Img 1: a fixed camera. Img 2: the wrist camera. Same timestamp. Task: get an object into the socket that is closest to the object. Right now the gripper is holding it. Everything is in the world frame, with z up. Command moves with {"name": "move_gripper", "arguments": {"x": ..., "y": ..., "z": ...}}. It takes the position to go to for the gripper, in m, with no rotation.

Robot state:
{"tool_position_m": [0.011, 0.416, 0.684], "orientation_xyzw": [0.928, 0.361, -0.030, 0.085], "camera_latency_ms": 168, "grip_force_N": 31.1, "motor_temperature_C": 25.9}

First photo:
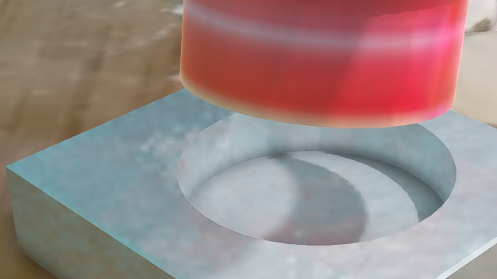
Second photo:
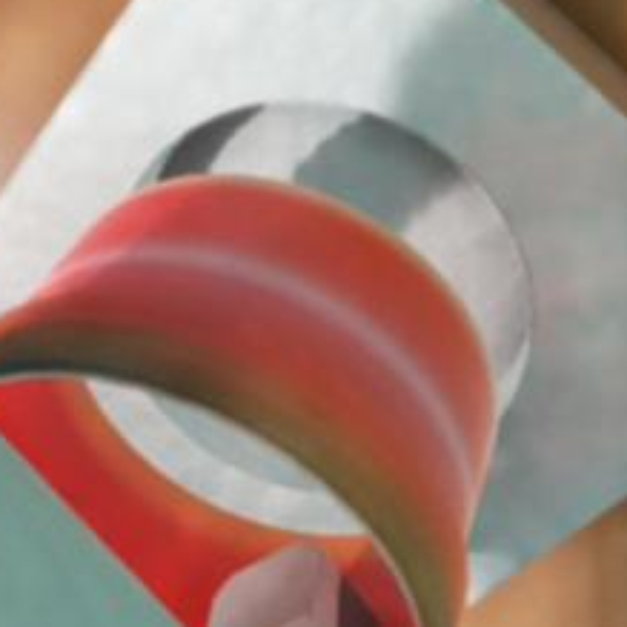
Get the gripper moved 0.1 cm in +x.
{"name": "move_gripper", "arguments": {"x": 0.012, "y": 0.416, "z": 0.684}}

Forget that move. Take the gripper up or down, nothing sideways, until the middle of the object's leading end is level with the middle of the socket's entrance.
{"name": "move_gripper", "arguments": {"x": 0.011, "y": 0.416, "z": 0.661}}
